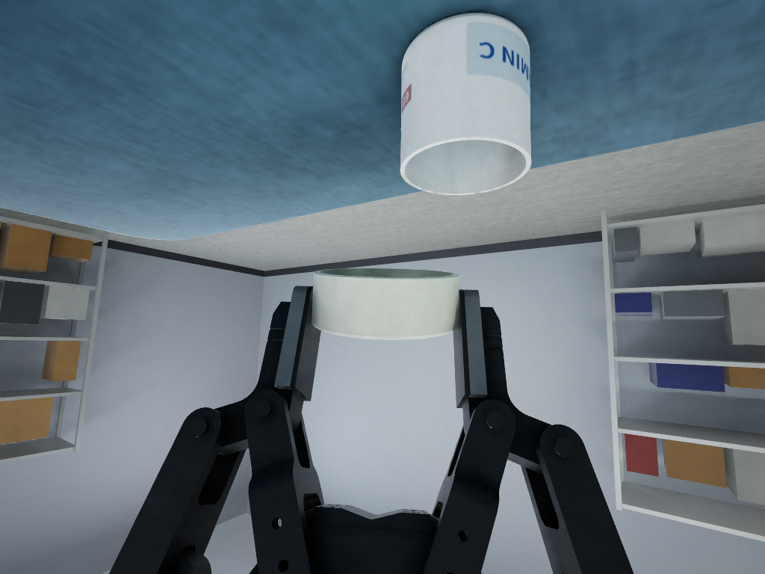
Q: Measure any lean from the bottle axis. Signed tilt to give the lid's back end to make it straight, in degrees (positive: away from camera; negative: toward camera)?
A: -13.8°
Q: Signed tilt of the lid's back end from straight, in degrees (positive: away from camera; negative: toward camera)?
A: +13.8°
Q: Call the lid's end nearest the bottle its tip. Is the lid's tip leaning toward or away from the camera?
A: It's leaning toward the camera.
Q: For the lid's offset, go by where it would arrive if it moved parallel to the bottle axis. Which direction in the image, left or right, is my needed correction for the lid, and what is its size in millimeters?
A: Right, 28.2 mm
